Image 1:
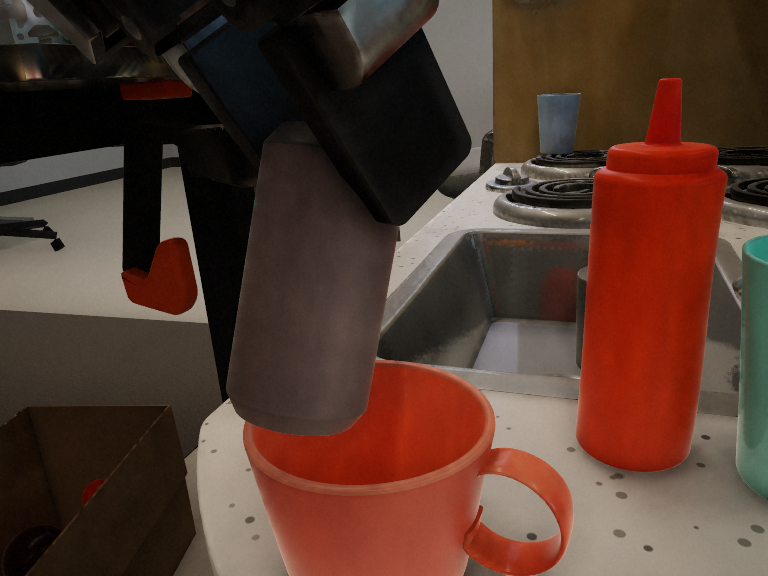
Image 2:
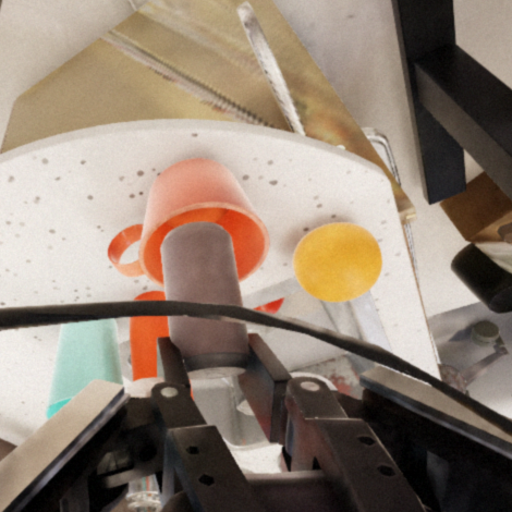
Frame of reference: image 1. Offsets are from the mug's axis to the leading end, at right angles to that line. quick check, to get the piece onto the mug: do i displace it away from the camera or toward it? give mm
away from the camera, 18.7 mm

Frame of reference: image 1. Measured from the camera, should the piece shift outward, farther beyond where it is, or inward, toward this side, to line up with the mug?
Outward

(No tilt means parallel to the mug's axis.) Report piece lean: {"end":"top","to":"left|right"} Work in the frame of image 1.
{"end":"top","to":"right"}

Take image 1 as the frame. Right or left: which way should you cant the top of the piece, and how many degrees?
Left, 15 degrees

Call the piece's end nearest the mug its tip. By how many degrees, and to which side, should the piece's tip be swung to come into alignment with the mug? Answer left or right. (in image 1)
15 degrees, right

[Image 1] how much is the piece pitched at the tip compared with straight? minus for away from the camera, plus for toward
+12°

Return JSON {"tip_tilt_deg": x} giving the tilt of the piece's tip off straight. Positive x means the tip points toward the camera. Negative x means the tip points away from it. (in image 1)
{"tip_tilt_deg": 12}

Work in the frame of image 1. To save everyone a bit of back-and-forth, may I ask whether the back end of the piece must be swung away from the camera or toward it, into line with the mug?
Toward

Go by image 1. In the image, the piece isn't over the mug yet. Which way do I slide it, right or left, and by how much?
Right, 15.7 mm

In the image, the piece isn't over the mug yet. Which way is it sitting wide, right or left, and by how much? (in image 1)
Left, 15.7 mm
